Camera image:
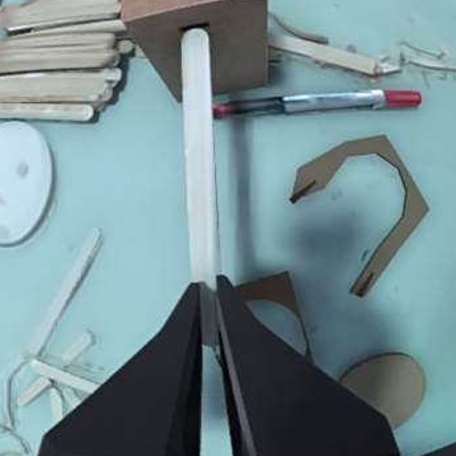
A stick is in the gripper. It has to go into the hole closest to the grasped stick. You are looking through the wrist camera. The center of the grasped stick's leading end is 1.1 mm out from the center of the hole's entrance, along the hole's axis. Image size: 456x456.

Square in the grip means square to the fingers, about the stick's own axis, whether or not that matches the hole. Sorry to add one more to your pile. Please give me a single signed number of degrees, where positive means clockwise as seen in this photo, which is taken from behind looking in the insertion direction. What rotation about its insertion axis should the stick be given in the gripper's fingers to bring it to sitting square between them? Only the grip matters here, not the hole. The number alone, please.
14

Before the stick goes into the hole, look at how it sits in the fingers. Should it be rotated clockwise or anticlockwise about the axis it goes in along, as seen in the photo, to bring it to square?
It should be rotated clockwise.

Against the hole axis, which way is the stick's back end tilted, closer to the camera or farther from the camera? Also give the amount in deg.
farther, 2°

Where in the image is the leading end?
(194, 29)

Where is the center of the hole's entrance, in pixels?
(193, 27)

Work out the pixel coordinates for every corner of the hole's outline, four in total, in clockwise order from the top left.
(177, 27), (208, 21), (210, 26), (179, 32)

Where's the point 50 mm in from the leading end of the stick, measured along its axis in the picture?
(199, 161)

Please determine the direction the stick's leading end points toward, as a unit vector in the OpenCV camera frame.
[-0.06, -0.99, 0.13]

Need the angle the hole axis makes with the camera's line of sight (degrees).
57°

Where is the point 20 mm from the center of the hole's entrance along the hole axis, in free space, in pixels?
(200, 73)

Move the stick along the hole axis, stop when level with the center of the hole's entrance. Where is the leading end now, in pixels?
(194, 27)
